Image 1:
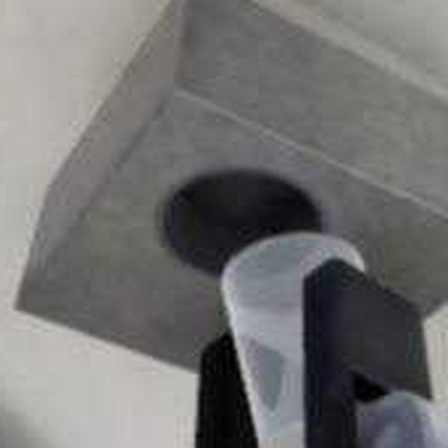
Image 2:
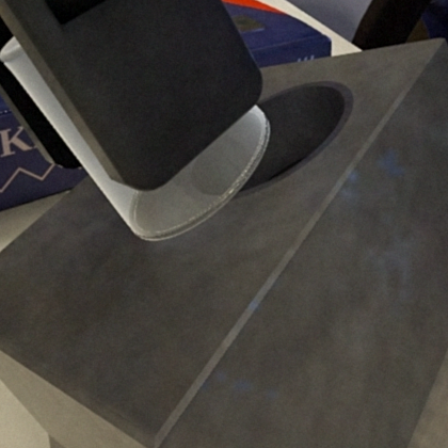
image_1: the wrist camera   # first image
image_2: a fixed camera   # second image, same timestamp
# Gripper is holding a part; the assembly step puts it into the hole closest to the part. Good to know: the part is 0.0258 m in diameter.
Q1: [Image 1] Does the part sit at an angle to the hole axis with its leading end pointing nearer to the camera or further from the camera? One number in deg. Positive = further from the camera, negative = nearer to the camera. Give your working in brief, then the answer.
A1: Leading end at (292,274)
10 mm back along its center line: (300,324)
If it were straight, that would be at (293,321)
The difference has a component of 2.9 px further from the camera
At about 3.44 px/mm, that's 2.9 / 3.44 = 0.8 mm
Its back end leans asin(0.8 / 10) = 5° that way, so its leading end points nearer to the camera
Answer: -5
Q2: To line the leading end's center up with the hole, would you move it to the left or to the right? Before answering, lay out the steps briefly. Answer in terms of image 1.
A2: Leading end at (292,274), hole at (242,228)
Gap along the axis ≈ 3.3 mm
Pushed straight in, it lands at (292,259)
Its miss has a component of 50.7 px to the right
Scale that way ≈ 5.53 px/mm
Offset = 50.7 / 5.53 = 9.2 mm
Answer: left
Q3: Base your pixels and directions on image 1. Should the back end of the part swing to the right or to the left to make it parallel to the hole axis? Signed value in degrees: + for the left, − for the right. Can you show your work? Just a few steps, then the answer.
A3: Leading end at (292,274)
10 mm back along its center line: (300,324)
If it were straight, that would be at (293,321)
The difference has a component of 7.4 px to the right
At about 5.81 px/mm, that's 7.4 / 5.81 = 1.3 mm
Its back end leans asin(1.3 / 10) = 7° that way, so its leading end points to the left
Answer: 7
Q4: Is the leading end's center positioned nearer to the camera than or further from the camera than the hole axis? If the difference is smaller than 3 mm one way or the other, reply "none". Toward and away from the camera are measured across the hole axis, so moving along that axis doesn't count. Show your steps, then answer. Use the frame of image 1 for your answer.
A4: Image 1: leading end at (292,274), hole at (242,228)
Image 2: leading end at (199,168), hole at (266,135)
Let g be the gap along the axis, d the offset away from image 1's camera, and s the offset to the right in image 1
s ≈ 9.2 mm
In image 1 it looks 7.8 mm out along the axis: 0.76 g + 0.65 d - 0.02 s = 7.8
In image 2 it looks -11.3 mm across the axis (right is positive): -0.93 d - 0.38 s = -11.3
Solving: g = 3.3 mm, d = 8.4 mm
Answer: further
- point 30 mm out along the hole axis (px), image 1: (235,380)
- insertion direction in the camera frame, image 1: [0.04, -0.64, 0.77]
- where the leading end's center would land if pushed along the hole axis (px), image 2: (210,185)
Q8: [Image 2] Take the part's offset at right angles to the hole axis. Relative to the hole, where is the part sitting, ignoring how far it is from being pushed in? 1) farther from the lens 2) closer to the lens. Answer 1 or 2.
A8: 2
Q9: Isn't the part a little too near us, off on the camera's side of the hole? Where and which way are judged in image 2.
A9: Yes
